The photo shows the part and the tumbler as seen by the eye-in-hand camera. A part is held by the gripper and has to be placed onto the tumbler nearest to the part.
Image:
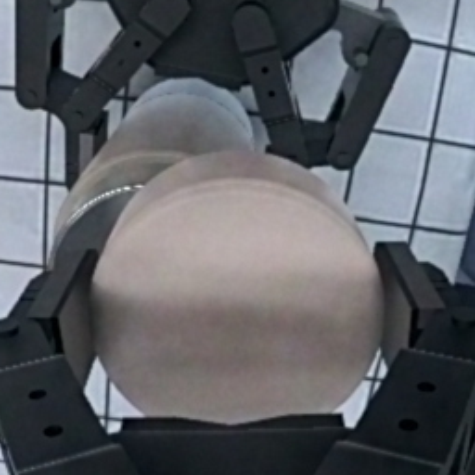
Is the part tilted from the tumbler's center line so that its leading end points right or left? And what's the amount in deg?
0 degrees

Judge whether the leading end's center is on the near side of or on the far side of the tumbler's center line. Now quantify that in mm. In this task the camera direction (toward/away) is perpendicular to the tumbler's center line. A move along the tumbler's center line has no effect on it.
near side, 9.9 mm

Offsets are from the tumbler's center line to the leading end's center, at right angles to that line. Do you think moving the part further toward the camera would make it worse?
Yes
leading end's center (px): (236, 277)
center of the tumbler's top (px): (151, 287)
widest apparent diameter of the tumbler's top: 215 px
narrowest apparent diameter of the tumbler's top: 193 px
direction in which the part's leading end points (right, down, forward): [0.00, -0.40, 0.92]
